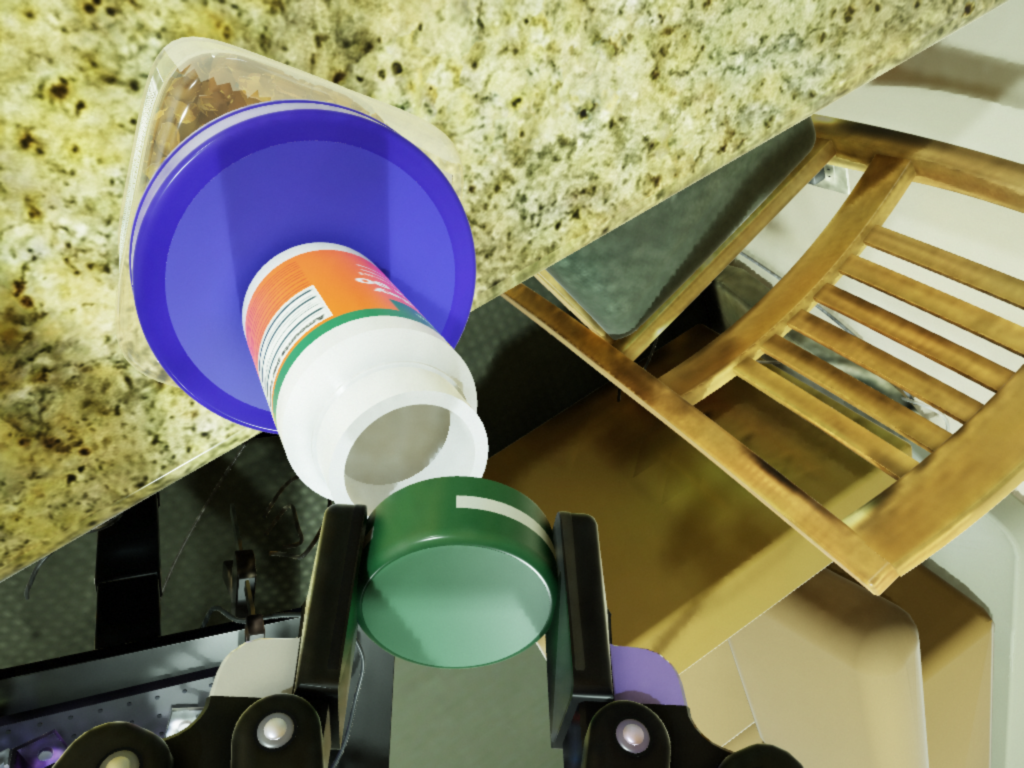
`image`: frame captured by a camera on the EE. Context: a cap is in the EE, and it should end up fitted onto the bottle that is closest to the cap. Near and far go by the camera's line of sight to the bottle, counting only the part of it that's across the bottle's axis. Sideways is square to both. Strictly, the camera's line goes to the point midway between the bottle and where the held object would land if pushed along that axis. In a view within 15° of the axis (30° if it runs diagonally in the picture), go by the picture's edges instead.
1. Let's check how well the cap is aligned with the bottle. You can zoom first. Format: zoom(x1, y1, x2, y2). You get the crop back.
zoom(270, 360, 630, 720)
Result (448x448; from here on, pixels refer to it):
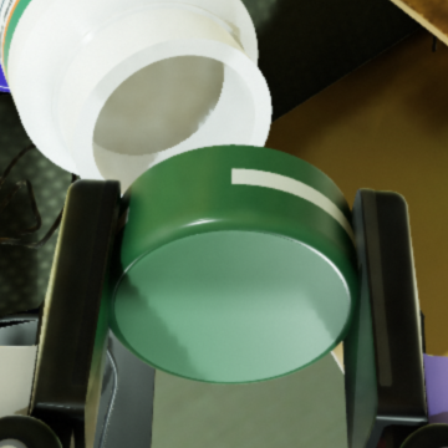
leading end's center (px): (233, 234)
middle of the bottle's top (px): (176, 131)
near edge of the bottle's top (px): (130, 54)
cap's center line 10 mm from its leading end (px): (232, 283)
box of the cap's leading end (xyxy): [113, 144, 353, 311]
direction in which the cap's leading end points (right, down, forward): [-0.05, -0.57, 0.82]
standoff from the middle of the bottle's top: 28.2 mm
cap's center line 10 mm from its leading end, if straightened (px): (257, 273)
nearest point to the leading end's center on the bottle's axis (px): (231, 220)
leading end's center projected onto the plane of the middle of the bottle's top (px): (179, 143)
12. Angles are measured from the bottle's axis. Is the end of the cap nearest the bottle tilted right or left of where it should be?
right
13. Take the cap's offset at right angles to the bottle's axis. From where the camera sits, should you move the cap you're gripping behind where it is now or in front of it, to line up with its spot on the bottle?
In front
